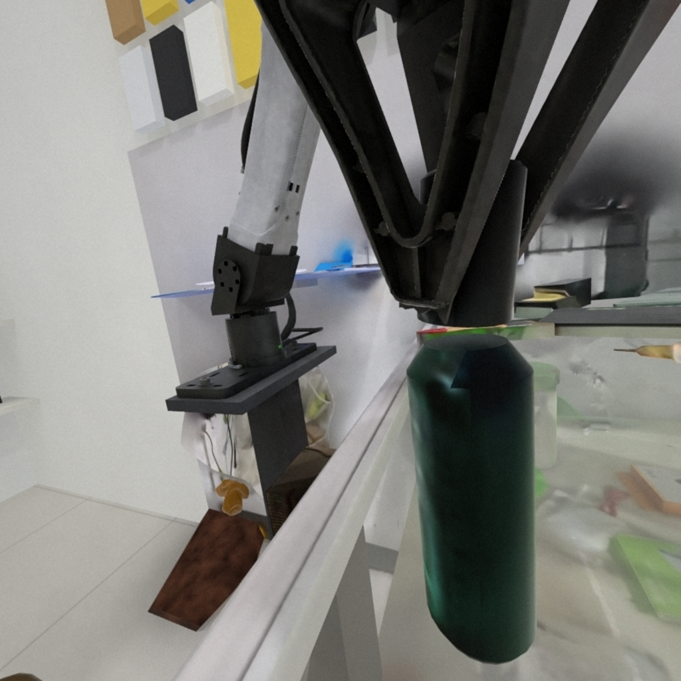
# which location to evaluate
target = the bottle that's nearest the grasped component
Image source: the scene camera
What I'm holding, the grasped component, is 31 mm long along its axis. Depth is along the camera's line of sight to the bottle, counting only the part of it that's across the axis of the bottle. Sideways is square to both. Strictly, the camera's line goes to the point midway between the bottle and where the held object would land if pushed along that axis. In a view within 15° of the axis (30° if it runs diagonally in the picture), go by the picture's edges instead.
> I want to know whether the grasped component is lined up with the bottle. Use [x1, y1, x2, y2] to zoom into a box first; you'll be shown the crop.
[400, 230, 580, 410]
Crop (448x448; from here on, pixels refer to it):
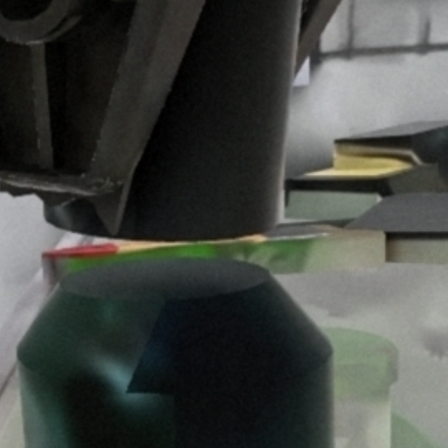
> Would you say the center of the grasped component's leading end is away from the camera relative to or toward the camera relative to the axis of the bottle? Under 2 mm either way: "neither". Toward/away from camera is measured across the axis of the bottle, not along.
neither
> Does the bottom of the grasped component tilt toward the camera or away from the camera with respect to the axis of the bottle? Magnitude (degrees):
away, 4°
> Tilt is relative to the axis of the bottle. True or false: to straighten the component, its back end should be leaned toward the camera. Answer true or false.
false
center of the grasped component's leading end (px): [154, 216]
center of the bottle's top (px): [159, 276]
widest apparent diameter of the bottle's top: 227 px
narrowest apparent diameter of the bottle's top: 46 px
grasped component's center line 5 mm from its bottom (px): [157, 164]
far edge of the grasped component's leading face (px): [154, 196]
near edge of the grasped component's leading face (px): [155, 242]
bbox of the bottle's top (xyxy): [51, 255, 278, 302]
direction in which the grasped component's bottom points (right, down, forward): [0.05, 0.96, 0.28]
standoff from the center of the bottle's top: 5.8 mm
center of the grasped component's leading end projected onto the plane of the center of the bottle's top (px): [158, 274]
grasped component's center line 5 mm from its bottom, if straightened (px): [152, 164]
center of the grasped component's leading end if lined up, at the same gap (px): [156, 217]
